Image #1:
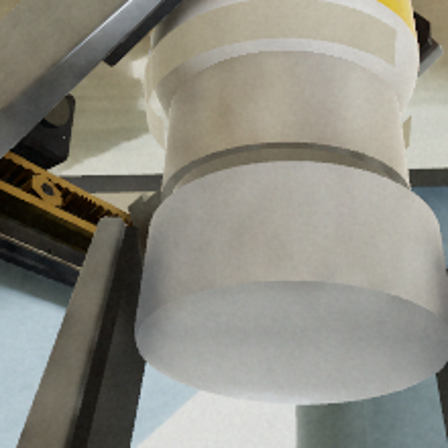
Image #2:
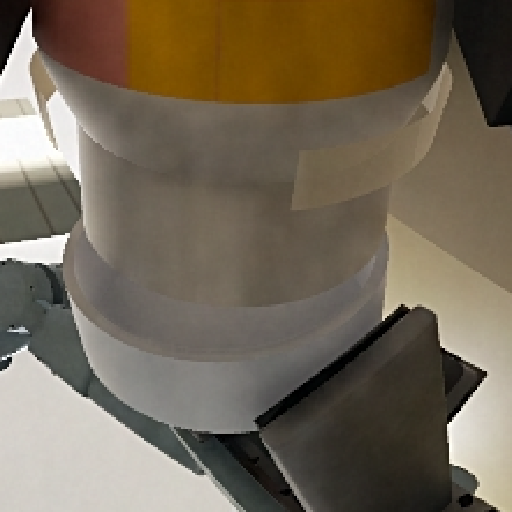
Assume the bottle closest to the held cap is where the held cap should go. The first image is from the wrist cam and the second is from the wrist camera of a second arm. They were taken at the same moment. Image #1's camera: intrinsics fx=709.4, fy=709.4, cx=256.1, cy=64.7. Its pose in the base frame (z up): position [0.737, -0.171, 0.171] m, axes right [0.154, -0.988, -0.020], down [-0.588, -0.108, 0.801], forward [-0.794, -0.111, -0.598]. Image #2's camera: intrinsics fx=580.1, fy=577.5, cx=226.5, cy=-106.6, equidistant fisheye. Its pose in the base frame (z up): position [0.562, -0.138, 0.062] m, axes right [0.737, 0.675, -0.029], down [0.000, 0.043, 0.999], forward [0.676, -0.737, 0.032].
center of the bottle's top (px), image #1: [285, 206]
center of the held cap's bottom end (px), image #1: [293, 244]
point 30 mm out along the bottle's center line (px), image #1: [285, 377]
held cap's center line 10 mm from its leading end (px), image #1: [293, 296]
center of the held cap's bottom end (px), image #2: [223, 242]
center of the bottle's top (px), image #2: [235, 210]
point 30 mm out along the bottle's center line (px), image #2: [229, 339]
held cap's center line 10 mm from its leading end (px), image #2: [227, 284]
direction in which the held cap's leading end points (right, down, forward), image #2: [-0.06, -0.99, -0.08]
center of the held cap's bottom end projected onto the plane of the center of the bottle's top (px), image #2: [225, 207]
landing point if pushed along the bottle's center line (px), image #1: [292, 208]
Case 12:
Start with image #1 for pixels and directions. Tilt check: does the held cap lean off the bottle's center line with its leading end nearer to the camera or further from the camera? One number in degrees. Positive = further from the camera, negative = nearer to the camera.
6
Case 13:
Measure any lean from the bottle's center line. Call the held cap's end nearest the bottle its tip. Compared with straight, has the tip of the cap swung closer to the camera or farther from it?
farther
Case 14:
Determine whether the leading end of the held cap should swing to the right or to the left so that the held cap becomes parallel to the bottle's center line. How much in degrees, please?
0 deg
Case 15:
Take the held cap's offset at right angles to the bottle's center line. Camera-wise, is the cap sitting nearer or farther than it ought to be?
farther
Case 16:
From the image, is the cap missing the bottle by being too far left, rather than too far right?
No
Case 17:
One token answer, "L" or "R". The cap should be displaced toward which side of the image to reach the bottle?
L
